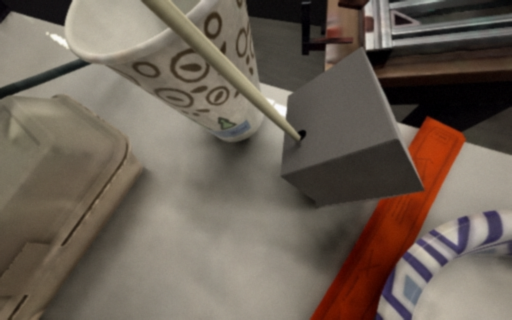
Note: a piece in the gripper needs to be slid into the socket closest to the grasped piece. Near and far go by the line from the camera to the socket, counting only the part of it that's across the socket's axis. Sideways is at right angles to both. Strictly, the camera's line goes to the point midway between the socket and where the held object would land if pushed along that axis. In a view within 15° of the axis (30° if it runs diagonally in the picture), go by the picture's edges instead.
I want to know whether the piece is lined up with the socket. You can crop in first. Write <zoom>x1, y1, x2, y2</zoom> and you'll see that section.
<zoom>240, 80, 340, 180</zoom>
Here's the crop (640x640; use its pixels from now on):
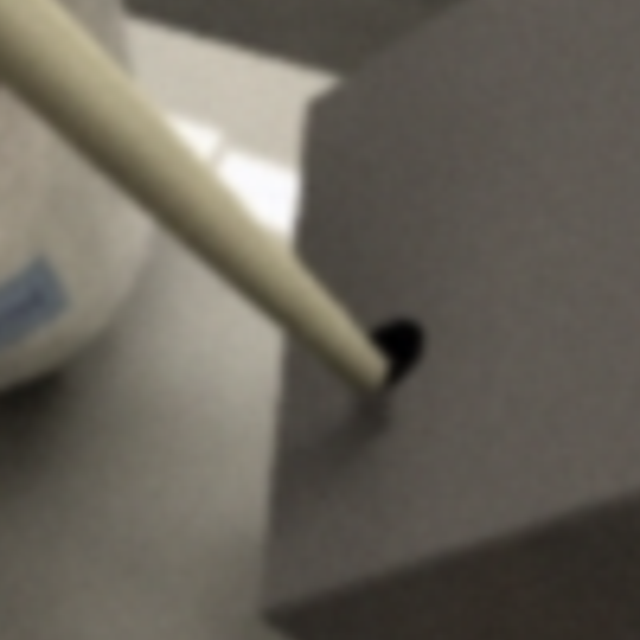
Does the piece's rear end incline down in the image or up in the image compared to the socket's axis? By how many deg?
1 degree up
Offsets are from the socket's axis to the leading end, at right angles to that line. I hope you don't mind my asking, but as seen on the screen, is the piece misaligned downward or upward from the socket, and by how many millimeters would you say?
Downward, 1.5 mm
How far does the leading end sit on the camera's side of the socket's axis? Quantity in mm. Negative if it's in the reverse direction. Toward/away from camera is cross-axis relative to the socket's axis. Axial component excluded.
3.7
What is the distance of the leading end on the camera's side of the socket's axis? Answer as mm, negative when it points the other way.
3.7
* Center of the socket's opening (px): (383, 358)
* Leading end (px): (373, 379)
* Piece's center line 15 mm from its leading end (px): (232, 240)
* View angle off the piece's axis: 53 degrees
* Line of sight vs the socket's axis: 53 degrees
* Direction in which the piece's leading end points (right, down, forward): [0.70, 0.50, 0.52]
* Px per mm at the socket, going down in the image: 14.6
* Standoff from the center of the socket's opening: 2.1 mm
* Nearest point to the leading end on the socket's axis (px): (366, 340)
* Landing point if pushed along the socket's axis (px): (391, 396)
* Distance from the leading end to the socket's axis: 4.0 mm
